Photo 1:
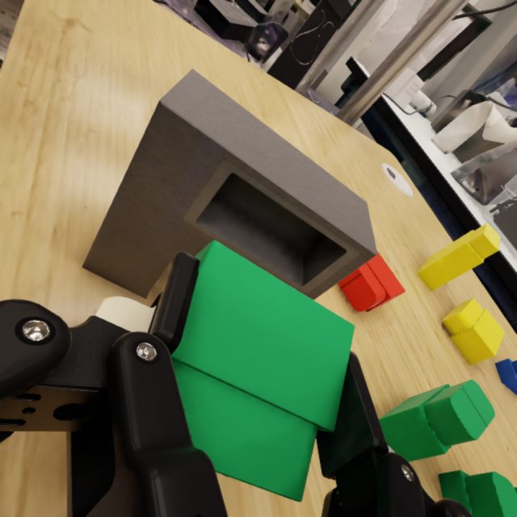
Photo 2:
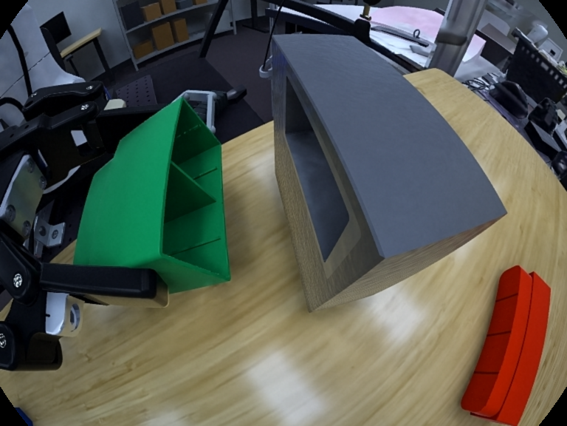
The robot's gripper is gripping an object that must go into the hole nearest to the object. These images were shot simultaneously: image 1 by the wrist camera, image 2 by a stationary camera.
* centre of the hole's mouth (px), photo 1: [271, 236]
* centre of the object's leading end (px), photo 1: [267, 295]
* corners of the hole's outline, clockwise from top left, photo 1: [232, 171], [348, 251], [302, 286], [194, 222]
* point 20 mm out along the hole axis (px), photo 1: [267, 266]
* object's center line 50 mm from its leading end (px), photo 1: [218, 435]
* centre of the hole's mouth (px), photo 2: [305, 159]
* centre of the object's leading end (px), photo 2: [199, 178]
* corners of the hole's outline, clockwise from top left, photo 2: [286, 74], [350, 218], [324, 263], [285, 135]
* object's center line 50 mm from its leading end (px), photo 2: [114, 223]
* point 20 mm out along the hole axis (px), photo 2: [247, 168]
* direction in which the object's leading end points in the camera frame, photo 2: [0.93, -0.32, -0.20]
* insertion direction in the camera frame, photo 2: [0.98, -0.17, 0.11]
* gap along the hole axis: 36 mm
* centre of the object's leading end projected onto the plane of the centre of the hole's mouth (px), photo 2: [306, 160]
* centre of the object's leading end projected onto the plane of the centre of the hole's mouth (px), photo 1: [275, 236]
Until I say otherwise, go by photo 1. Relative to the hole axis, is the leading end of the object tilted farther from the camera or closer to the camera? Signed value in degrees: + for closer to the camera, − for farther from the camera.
17
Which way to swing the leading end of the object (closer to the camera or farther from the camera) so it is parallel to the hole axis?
farther
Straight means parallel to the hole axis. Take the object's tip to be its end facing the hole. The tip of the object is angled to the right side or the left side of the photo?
It is angled to the right side.
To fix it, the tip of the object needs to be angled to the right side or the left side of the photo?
It needs to be angled to the left side.
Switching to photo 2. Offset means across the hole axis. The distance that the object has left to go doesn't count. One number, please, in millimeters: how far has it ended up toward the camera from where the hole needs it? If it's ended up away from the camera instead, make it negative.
+2 mm
